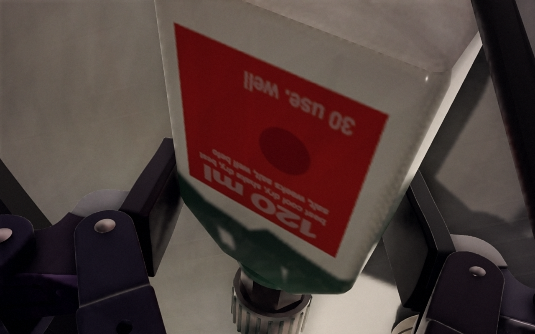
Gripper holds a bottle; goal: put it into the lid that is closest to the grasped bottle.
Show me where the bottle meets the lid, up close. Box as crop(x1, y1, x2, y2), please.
crop(110, 24, 420, 334)
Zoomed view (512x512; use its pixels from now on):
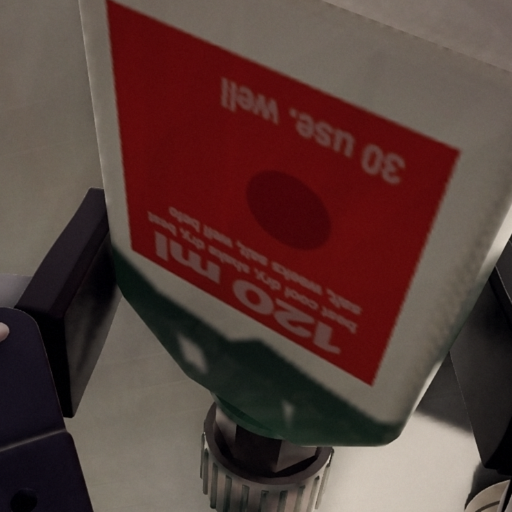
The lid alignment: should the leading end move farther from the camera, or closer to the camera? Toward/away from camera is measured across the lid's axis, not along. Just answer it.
farther
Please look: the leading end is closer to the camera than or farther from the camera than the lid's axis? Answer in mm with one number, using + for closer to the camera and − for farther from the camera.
+2
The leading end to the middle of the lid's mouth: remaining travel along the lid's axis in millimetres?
6 mm
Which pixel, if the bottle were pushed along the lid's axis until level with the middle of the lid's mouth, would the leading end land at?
(268, 435)
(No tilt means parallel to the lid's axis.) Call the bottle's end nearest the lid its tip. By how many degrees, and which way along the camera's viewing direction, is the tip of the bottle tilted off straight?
10.1° away from the camera
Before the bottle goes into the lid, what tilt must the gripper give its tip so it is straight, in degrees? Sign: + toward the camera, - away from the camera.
+10.1°
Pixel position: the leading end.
(271, 419)
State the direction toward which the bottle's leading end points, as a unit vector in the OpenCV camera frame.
[-0.07, 0.68, 0.73]
